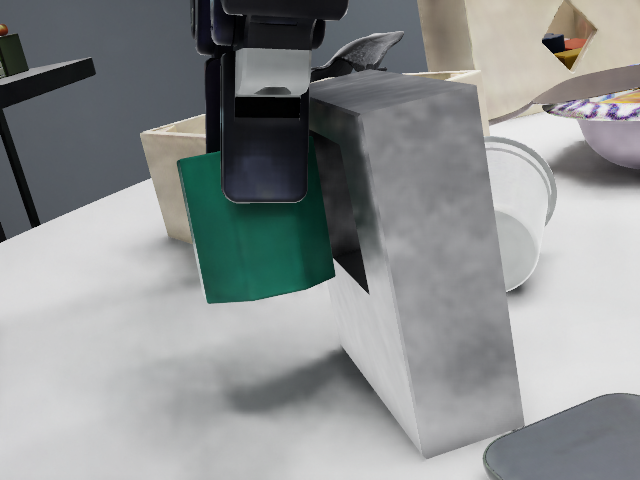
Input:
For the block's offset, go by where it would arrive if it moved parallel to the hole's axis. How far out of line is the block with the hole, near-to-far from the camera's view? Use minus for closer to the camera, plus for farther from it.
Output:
+9.0 mm
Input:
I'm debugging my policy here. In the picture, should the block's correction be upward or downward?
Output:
Downward
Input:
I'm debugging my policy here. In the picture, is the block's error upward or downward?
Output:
Upward
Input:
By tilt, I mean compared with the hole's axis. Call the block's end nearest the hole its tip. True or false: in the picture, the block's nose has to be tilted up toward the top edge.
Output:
True
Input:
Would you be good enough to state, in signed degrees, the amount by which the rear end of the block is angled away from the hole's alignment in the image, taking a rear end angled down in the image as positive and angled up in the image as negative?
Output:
-4.9°
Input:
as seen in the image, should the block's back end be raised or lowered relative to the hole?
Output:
it should be lowered.
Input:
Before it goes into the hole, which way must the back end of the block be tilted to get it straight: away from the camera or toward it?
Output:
The back end must be tilted 1.5° away from the camera.
